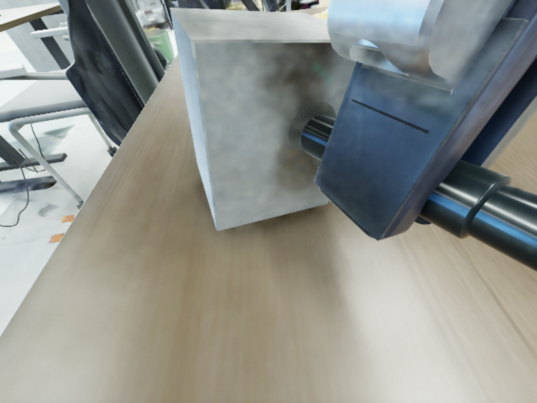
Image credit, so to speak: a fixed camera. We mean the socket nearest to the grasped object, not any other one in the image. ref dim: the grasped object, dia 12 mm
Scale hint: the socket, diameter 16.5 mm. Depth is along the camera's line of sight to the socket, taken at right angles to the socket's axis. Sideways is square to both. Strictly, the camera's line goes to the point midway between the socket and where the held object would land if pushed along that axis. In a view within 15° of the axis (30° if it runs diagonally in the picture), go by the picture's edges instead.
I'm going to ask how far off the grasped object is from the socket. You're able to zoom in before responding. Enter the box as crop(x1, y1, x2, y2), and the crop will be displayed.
crop(260, 70, 360, 170)
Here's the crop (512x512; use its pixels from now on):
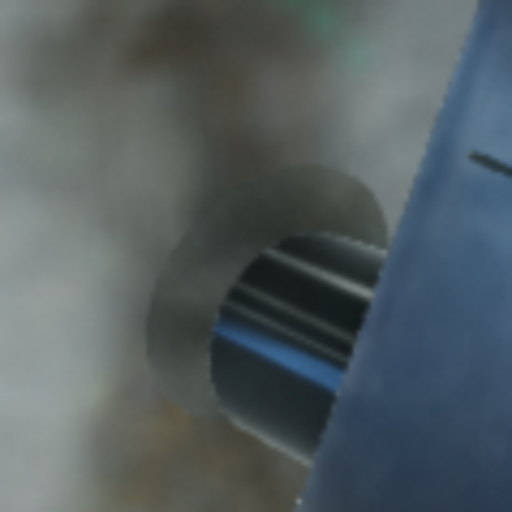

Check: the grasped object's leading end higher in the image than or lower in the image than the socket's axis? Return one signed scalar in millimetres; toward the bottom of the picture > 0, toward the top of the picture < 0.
0.6
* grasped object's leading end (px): (289,335)
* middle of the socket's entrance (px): (269,301)
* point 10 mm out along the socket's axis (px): (356,386)
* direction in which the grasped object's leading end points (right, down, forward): [-0.47, -0.48, 0.74]
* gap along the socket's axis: 3.4 mm
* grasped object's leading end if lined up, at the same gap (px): (297,329)
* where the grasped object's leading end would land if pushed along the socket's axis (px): (261,308)
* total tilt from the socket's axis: 14°
